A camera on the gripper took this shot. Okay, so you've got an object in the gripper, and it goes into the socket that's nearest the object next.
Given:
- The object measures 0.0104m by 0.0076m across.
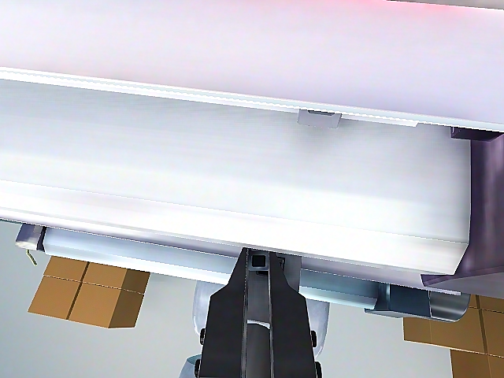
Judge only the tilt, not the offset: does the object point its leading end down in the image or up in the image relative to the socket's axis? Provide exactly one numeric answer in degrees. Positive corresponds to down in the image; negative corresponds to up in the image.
+18
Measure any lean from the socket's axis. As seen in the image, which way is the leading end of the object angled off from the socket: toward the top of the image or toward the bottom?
bottom
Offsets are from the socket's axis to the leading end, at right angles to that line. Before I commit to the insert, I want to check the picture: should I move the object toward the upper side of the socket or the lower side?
Move it toward the upper side in the picture.
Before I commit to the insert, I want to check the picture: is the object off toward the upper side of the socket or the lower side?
It's off toward the lower side in the picture.
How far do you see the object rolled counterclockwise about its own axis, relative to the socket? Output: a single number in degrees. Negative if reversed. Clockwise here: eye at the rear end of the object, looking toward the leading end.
+9
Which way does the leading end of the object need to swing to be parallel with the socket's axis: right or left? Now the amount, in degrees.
Left, 1°
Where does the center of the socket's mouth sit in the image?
(270, 266)
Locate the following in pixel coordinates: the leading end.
(258, 264)
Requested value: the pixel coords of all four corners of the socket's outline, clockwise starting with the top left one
(260, 255), (283, 258), (281, 277), (257, 273)
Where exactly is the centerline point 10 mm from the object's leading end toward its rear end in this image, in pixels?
(258, 253)
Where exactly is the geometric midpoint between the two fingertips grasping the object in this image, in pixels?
(258, 239)
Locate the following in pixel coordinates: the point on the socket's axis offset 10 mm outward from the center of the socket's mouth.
(271, 262)
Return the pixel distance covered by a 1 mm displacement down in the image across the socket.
1.9
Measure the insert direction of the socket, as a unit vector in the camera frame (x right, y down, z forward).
[0.01, 0.41, 0.91]
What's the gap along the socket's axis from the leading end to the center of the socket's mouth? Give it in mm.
Unclear when looking along the axis: about 0 to 17 mm. A side view would settle it.
